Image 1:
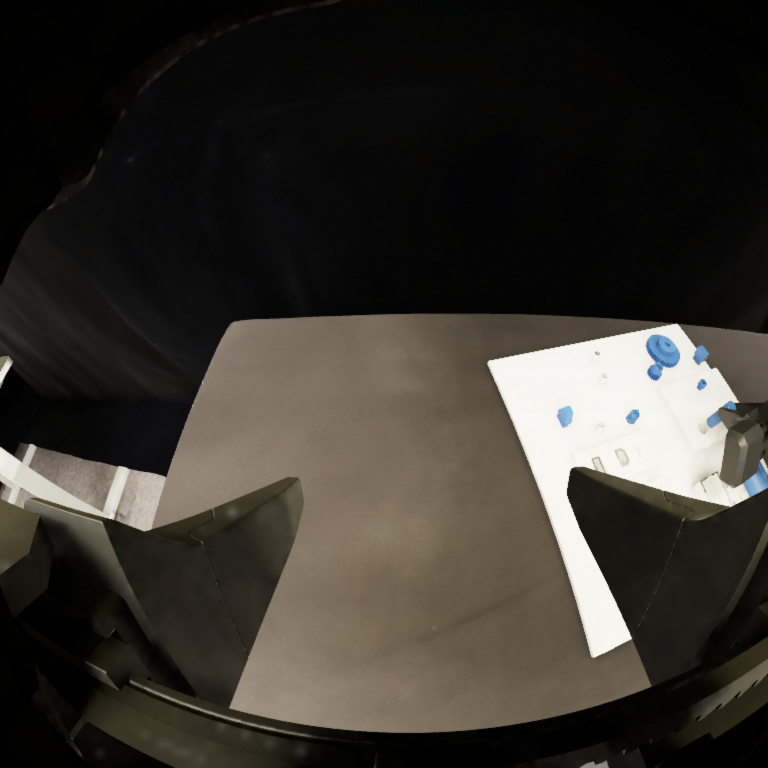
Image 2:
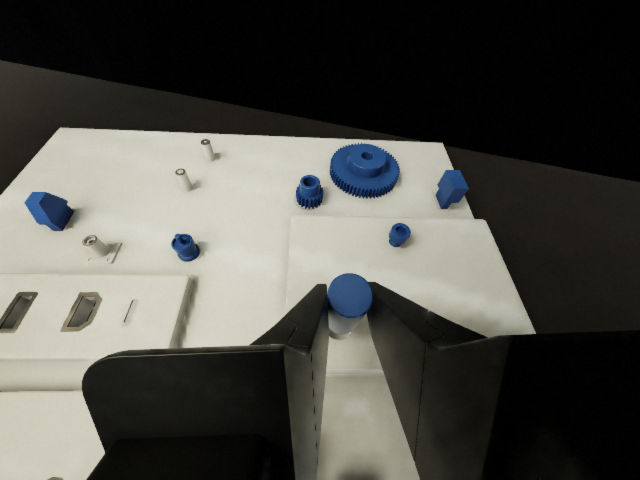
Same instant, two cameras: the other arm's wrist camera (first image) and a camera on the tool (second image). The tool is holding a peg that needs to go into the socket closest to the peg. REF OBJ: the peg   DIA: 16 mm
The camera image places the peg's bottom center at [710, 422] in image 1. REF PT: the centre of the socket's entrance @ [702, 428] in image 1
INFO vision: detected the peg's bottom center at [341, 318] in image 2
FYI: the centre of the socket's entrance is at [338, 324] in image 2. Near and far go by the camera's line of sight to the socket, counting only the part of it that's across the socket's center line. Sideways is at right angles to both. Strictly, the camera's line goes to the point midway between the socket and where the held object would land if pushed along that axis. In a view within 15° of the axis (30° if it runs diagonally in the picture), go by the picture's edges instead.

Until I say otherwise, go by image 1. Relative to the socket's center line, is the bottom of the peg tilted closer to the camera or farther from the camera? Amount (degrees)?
5.1° farther

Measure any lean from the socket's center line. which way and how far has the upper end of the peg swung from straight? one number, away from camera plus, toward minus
-5.1°

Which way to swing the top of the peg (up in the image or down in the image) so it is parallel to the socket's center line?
Up
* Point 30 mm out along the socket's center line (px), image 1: [714, 416]
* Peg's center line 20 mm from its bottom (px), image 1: [719, 416]
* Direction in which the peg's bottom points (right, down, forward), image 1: [0.14, 0.48, 0.87]
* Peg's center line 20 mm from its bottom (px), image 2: [344, 310]
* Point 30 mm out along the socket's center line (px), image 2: [344, 306]
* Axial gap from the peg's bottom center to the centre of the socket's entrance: 19.5 mm
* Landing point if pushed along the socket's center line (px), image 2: [337, 328]
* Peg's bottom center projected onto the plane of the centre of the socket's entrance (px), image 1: [702, 430]

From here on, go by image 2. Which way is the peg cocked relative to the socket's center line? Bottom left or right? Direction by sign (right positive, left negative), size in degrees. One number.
0.3
